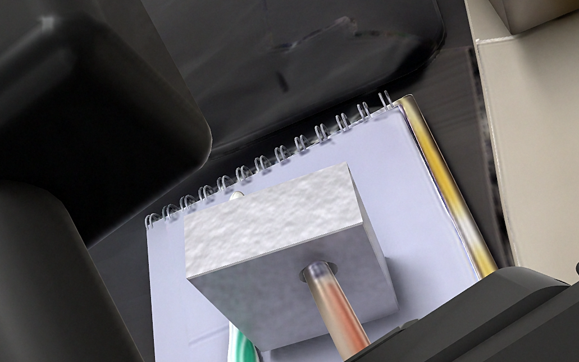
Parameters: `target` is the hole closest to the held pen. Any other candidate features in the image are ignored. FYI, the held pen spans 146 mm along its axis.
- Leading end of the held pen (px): (315, 268)
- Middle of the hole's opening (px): (318, 272)
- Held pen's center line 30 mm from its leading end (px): (349, 336)
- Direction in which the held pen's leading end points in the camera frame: [-0.34, -0.64, 0.69]
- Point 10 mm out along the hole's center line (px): (323, 296)
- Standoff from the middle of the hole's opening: 3.1 mm
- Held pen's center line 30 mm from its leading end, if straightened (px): (331, 347)
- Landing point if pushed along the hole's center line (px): (313, 261)

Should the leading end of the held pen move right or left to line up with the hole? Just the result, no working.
Right

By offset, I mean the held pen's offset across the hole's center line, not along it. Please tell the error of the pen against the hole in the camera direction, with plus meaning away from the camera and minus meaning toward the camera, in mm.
-8.1 mm

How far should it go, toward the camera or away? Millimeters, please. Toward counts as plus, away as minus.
-8.1 mm

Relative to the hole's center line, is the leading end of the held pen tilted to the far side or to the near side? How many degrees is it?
Far side, 7°

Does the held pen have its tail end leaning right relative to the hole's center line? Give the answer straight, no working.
Yes

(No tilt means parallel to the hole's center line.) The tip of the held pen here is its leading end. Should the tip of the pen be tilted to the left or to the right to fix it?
The tip should be tilted to the right.
